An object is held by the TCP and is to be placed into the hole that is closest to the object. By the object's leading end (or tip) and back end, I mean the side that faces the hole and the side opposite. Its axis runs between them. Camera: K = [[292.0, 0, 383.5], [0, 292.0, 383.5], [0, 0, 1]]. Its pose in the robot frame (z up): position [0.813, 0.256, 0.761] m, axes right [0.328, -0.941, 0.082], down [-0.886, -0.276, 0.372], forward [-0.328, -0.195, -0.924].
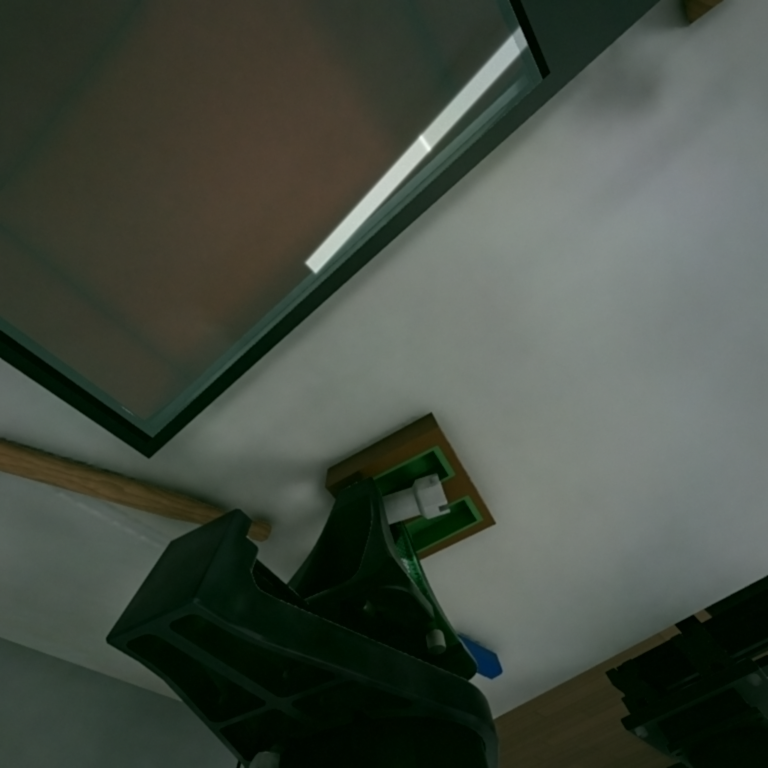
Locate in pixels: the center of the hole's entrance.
(406, 481)
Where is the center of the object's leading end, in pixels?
(400, 489)
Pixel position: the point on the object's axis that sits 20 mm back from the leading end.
(405, 518)
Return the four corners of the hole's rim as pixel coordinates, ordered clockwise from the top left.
(362, 486), (432, 449), (449, 476), (382, 511)
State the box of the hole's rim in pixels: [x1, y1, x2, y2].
[362, 449, 449, 511]
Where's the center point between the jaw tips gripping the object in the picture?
(368, 506)
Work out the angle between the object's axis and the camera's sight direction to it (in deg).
44 degrees
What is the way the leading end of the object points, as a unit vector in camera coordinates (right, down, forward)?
[-0.09, -0.39, 0.92]
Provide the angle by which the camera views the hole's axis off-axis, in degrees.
41 degrees
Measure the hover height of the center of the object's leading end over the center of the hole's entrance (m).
0.0034 m
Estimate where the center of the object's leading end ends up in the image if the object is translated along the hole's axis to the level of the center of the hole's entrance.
(399, 485)
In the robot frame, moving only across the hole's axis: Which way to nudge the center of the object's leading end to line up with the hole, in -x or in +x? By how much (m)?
+x, 0.0039 m
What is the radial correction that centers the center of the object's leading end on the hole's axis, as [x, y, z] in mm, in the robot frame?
[3.9, -2.8, 0.0]
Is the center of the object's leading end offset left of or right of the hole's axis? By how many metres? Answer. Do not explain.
left, 0.0043 m
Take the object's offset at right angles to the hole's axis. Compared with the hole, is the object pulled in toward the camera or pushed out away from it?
Pushed out
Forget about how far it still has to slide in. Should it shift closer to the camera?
Yes
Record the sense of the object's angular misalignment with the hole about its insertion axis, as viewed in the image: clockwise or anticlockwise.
clockwise
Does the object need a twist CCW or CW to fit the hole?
It needs a 12° twist CCW.
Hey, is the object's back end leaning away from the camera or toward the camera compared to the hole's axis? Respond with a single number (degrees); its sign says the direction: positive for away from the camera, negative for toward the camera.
1
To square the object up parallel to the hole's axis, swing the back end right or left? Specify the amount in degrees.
0 degrees
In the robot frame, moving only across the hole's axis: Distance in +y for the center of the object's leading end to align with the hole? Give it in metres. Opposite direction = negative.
-0.0028
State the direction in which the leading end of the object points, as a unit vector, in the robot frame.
[0.02, 0.01, -1.00]
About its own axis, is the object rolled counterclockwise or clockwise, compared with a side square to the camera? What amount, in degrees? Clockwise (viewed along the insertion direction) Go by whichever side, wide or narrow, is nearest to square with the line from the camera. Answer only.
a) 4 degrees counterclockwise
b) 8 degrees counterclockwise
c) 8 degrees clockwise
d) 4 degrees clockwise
b
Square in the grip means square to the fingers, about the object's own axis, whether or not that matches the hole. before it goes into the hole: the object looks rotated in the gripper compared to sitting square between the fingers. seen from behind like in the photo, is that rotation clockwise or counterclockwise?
clockwise
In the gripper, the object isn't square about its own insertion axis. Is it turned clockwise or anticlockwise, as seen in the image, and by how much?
clockwise, 10°
